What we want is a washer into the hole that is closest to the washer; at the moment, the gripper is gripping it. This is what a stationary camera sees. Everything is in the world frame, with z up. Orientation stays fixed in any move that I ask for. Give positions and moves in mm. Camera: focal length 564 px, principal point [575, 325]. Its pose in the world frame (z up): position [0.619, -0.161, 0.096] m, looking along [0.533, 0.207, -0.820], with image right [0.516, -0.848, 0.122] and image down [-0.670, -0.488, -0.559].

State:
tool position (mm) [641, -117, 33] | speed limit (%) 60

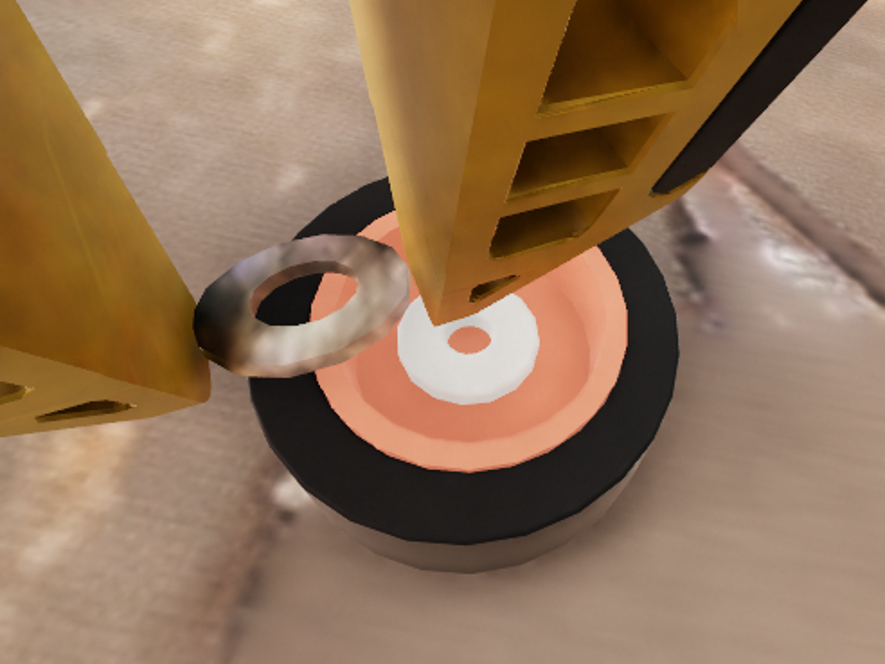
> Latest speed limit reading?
60%
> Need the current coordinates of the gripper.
[641, -117, 33]
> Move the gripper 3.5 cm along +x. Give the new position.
[676, -117, 33]
